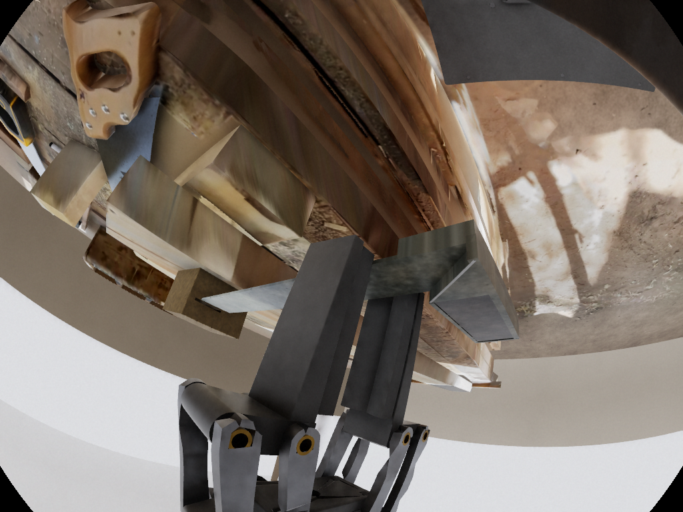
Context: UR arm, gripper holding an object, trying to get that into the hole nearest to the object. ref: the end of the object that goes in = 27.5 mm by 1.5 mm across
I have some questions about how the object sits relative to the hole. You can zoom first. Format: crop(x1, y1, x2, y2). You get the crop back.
crop(190, 240, 320, 370)
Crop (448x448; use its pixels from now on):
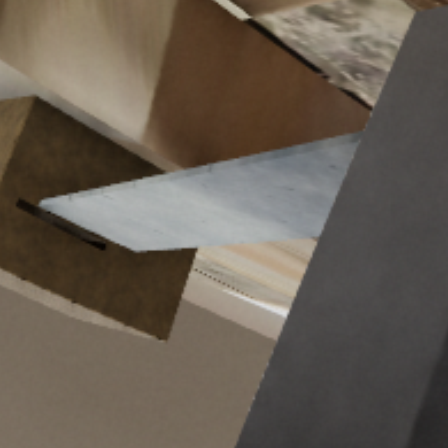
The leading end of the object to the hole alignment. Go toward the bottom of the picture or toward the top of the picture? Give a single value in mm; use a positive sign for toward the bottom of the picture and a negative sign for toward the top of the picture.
0.4
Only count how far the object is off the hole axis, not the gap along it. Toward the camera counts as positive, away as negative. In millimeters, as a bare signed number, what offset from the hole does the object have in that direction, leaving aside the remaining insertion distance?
1.9
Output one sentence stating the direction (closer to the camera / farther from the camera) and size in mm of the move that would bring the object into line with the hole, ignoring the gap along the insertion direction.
Move it 1.9 mm farther from the camera.
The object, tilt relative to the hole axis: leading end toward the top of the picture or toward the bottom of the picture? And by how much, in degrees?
Down, 5 degrees
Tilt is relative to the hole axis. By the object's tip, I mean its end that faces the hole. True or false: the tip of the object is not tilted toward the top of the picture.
True
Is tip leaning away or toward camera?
away
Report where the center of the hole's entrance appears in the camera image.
(62, 225)
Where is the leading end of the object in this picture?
(88, 226)
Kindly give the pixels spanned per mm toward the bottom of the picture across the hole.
3.9
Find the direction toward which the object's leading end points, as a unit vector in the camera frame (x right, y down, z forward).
[-0.75, 0.20, 0.64]
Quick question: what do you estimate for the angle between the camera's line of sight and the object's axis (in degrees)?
23 degrees
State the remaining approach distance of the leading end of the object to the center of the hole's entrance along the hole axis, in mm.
18.0 mm
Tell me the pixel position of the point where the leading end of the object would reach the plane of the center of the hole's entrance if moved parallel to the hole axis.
(56, 223)
